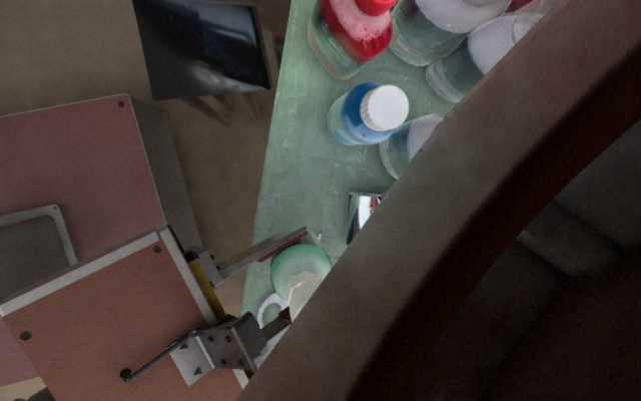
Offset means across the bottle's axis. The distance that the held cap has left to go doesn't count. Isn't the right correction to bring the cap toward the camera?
No

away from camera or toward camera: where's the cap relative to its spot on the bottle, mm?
toward camera, 3 mm

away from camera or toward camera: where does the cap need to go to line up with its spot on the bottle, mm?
away from camera, 3 mm

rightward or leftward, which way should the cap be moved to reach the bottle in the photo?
leftward
